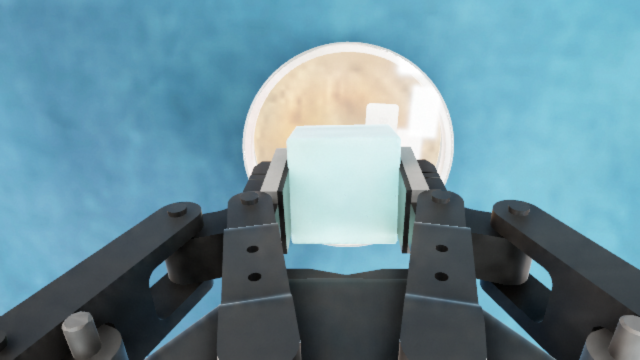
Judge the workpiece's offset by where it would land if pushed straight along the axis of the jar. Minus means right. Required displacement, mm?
-1.8 mm
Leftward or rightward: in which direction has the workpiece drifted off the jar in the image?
Leftward
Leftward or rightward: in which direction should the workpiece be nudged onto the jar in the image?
Rightward
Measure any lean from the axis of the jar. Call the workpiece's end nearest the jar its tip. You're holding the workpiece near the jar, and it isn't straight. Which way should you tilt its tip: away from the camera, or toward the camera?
toward
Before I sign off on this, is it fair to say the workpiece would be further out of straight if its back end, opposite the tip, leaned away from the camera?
No
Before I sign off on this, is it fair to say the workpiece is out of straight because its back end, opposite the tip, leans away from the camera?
No
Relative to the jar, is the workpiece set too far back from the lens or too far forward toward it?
Too far back from the lens, 3.9 mm.
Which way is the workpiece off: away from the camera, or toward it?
away
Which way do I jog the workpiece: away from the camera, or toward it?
toward
